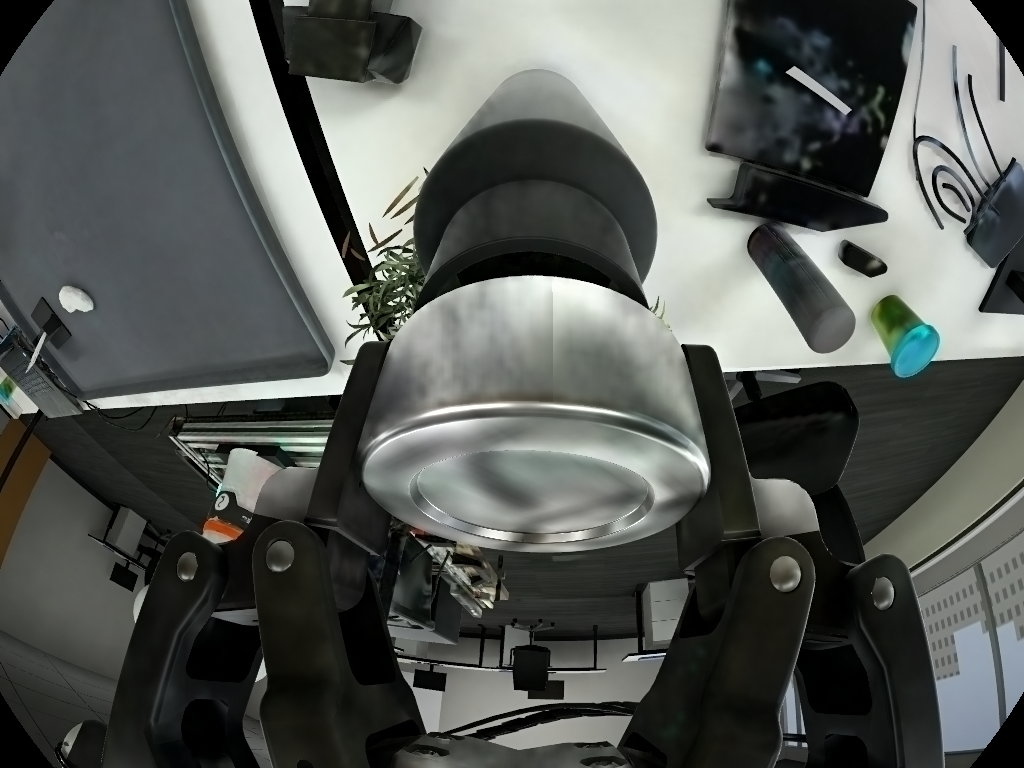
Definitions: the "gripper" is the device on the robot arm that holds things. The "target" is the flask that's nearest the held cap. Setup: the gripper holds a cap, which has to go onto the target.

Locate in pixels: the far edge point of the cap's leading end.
(532, 465)
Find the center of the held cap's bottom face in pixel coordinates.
(535, 396)
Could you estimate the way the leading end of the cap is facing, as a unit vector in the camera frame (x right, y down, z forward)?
[0.06, -0.78, 0.62]
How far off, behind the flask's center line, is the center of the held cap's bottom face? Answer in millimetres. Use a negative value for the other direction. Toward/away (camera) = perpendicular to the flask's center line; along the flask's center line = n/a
+3.1
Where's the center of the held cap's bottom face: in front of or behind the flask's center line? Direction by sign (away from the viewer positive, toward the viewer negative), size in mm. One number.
+3.1
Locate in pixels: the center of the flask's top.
(531, 346)
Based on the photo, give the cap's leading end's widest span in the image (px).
301 px
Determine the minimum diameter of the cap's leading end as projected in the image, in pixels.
192 px
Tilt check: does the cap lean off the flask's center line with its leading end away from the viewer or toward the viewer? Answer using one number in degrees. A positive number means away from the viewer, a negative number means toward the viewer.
-4
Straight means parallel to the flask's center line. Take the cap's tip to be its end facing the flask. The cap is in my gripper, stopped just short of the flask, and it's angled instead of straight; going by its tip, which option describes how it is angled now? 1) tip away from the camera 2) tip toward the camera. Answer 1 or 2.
2
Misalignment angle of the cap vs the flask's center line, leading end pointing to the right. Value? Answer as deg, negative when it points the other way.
0
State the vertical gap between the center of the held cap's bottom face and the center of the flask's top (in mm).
10.5 mm
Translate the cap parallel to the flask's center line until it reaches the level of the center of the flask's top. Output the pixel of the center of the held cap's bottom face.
(536, 358)
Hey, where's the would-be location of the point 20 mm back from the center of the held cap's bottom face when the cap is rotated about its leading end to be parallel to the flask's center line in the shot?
(532, 490)
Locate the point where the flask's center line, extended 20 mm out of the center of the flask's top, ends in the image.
(528, 426)
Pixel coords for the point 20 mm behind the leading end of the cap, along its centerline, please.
(531, 494)
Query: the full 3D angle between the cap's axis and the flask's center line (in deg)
4°
